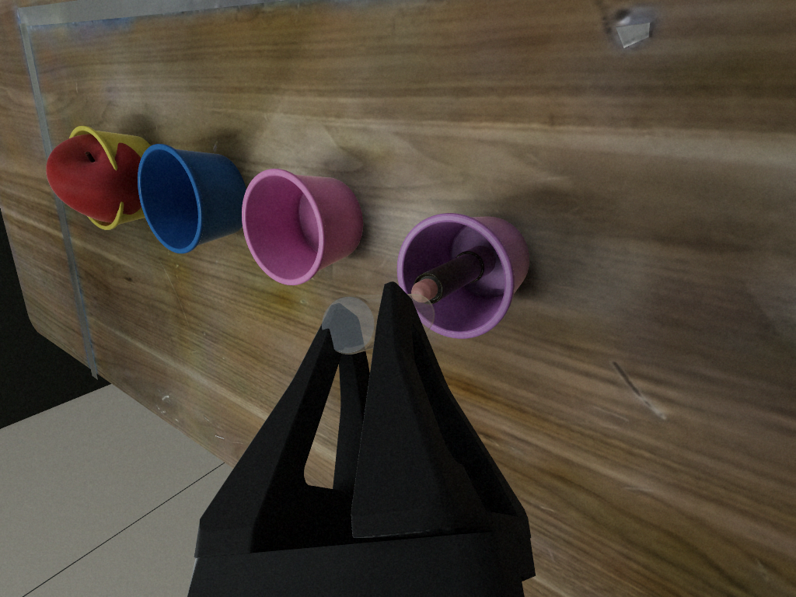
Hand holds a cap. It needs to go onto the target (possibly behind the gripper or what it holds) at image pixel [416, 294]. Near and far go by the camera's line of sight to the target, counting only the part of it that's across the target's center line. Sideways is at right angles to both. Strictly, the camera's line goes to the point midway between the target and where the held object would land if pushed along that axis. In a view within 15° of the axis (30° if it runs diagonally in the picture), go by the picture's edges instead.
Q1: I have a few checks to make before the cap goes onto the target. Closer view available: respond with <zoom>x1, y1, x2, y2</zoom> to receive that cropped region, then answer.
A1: <zoom>360, 270, 460, 370</zoom>
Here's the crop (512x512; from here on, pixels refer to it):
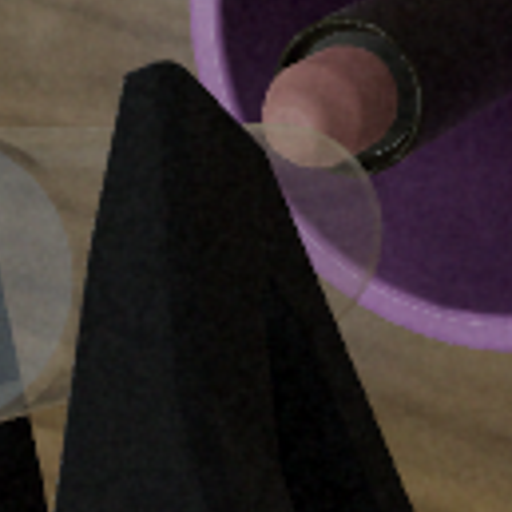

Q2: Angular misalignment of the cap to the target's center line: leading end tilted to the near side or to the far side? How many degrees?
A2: far side, 18°

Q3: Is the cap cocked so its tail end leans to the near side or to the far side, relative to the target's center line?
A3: near side

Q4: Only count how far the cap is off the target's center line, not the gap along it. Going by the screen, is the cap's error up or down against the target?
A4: The error is down on the screen.

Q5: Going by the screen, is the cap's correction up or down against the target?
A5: The correction is up on the screen.

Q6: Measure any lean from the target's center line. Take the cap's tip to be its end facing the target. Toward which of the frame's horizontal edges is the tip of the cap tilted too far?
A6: Toward the bottom edge

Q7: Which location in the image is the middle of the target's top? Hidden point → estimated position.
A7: [289, 127]

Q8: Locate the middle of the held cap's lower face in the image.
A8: [271, 234]

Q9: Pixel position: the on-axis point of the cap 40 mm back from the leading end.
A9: [77, 259]

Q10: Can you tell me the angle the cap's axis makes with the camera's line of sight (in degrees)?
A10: 20°

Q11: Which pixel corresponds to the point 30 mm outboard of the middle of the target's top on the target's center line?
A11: [92, 231]

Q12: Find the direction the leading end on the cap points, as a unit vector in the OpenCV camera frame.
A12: [0.37, -0.01, 0.93]

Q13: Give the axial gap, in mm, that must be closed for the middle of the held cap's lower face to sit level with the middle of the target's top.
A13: 6.6 mm

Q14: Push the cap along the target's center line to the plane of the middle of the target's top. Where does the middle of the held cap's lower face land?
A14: [309, 211]

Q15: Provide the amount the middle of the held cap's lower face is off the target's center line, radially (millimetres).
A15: 7.8 mm
